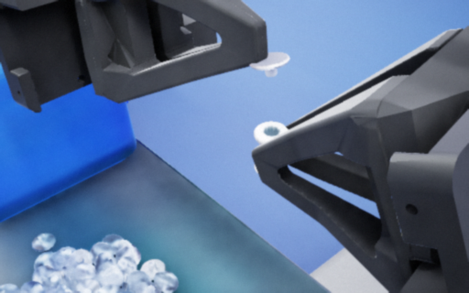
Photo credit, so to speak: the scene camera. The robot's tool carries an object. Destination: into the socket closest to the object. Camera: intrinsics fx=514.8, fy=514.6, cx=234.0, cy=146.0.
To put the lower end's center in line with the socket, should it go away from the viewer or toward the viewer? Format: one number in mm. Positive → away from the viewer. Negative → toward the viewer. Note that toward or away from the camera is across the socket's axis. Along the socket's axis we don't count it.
-2.6
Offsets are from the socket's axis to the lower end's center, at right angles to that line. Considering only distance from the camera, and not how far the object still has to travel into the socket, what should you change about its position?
Move it closer to the camera
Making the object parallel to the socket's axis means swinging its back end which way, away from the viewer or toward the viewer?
Toward
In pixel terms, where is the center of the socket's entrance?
(271, 131)
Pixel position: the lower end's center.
(271, 75)
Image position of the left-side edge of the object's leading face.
(265, 76)
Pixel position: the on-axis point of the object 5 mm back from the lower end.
(269, 62)
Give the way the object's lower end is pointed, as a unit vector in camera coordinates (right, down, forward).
[0.17, 0.87, 0.47]
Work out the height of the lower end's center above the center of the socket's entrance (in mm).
23.1 mm
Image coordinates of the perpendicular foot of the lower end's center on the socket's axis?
(271, 79)
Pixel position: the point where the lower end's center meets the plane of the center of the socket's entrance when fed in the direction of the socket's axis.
(271, 127)
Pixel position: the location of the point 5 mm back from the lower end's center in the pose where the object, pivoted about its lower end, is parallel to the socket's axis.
(271, 63)
